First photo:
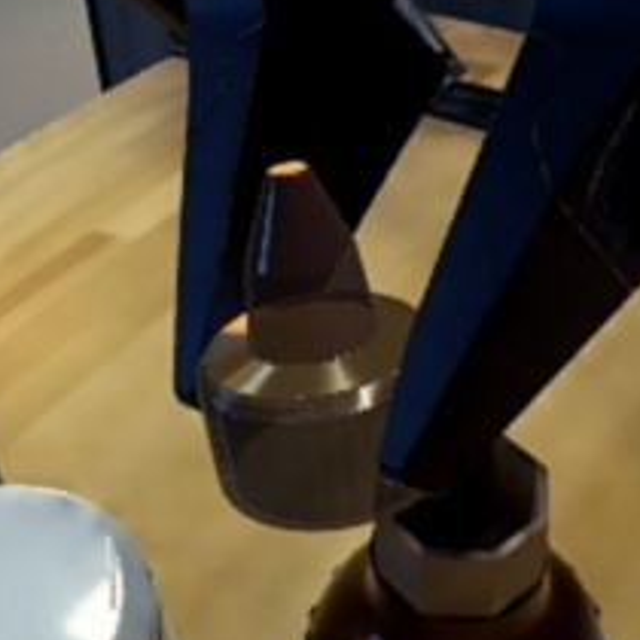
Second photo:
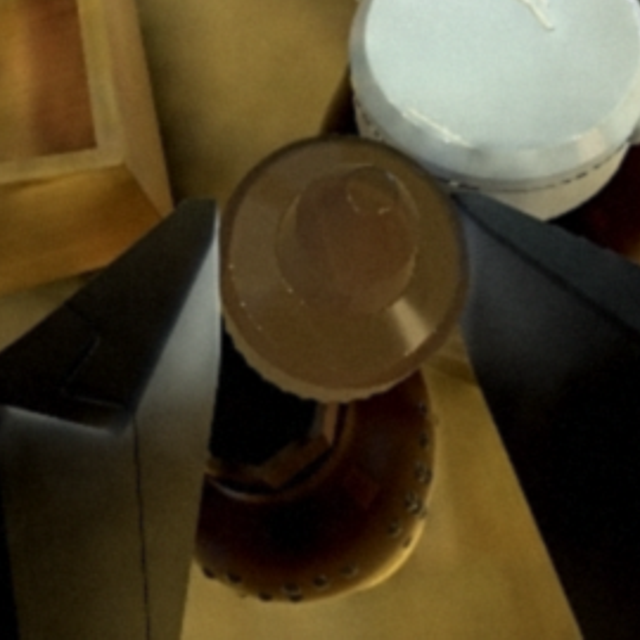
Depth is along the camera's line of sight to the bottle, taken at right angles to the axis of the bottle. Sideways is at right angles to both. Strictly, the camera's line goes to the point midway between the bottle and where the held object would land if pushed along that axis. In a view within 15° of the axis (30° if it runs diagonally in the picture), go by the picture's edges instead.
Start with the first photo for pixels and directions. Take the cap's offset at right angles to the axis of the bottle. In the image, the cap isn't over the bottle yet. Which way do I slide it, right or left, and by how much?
Right, 16.6 mm
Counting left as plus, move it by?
-16.6 mm
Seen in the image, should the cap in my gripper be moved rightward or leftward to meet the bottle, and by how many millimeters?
Rightward, 16.6 mm
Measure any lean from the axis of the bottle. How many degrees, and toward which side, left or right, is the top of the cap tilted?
5 degrees, left
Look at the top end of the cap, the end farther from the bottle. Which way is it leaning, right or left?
Left
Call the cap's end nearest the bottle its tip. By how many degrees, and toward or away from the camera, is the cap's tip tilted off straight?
11 degrees, toward the camera.
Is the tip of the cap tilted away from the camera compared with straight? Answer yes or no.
no
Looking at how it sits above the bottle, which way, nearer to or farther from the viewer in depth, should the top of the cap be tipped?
Toward the viewer
